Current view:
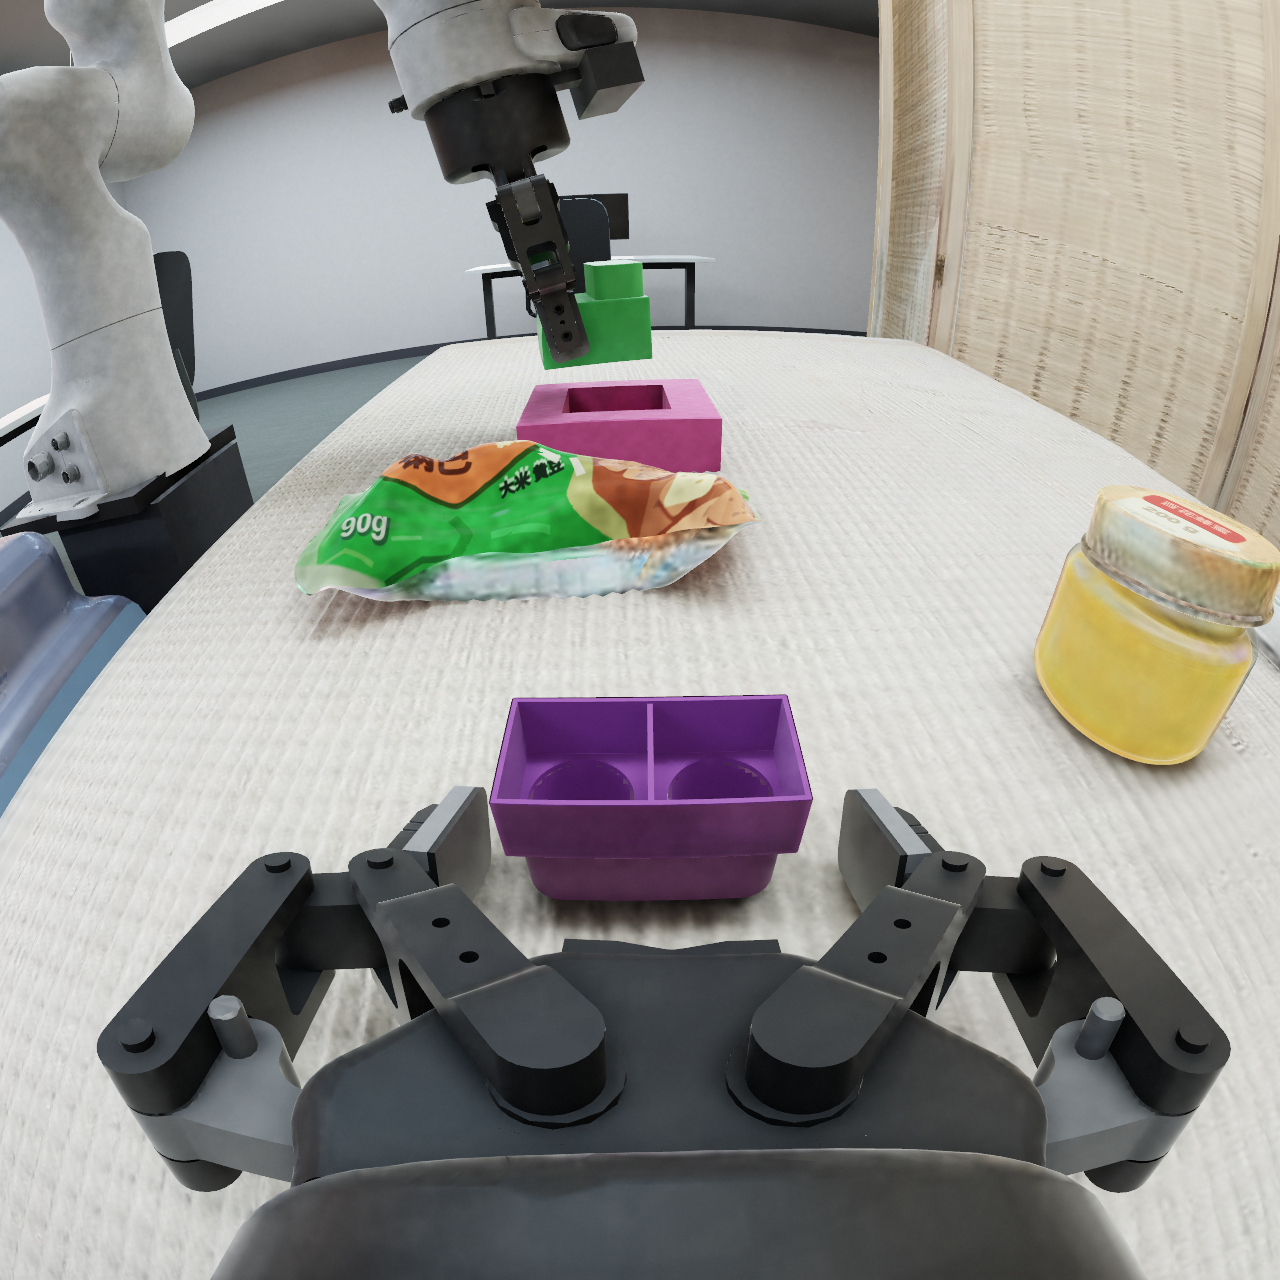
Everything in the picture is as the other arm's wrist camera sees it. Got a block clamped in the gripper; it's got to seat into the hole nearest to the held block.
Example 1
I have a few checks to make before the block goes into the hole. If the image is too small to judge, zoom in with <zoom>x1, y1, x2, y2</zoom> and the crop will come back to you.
<zoom>450, 190, 760, 500</zoom>
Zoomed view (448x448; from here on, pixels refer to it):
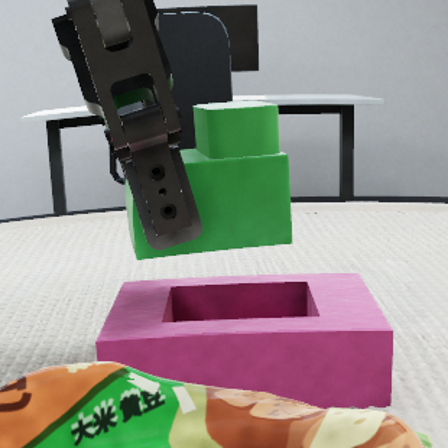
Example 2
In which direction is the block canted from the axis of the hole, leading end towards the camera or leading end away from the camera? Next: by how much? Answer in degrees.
0°
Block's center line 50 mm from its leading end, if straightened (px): [200, 124]
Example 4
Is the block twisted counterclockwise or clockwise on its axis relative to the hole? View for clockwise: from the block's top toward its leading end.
Counterclockwise
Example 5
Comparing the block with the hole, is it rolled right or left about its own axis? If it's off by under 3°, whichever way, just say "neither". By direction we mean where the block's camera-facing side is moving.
Right
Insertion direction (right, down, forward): [0.02, 0.80, 0.59]
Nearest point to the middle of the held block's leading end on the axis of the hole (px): [237, 235]
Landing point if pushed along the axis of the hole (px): [208, 301]
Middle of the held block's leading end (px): [205, 237]
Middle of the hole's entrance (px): [239, 299]
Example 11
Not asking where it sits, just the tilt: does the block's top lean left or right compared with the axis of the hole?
Left
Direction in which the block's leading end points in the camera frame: [0.05, 0.80, 0.60]
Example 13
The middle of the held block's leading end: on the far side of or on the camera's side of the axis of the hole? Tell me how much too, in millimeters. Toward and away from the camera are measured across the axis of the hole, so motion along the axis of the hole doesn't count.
Can't tell exactly from this view: somewhere between 5.0 mm to the camera's side and 6.0 mm to the far side. I'd look again from closer, or from another side.
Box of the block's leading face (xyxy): [129, 219, 293, 260]
